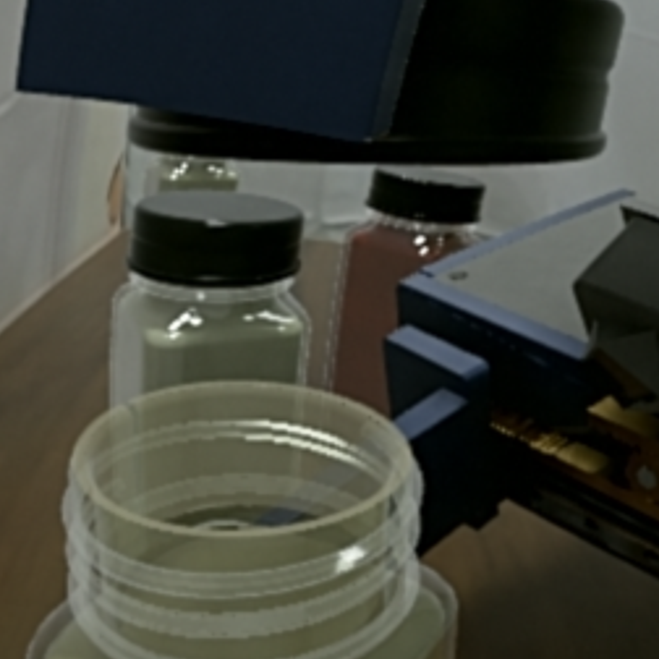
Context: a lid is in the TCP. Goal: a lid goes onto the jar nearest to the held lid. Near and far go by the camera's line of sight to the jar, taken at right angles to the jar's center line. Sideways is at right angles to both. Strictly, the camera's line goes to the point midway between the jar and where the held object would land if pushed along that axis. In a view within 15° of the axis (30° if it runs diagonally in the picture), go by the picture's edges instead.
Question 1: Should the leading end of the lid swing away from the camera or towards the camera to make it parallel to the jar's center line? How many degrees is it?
1° towards
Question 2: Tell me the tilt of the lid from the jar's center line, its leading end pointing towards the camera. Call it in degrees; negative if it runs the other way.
-1
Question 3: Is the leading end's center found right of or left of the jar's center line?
right
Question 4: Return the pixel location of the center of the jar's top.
(242, 445)
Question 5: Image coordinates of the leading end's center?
(367, 131)
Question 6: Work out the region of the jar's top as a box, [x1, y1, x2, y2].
[68, 379, 413, 538]
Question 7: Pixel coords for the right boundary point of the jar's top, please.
(414, 449)
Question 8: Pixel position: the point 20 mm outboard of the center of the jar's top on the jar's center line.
(260, 231)
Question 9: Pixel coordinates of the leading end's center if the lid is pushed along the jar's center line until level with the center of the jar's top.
(319, 466)
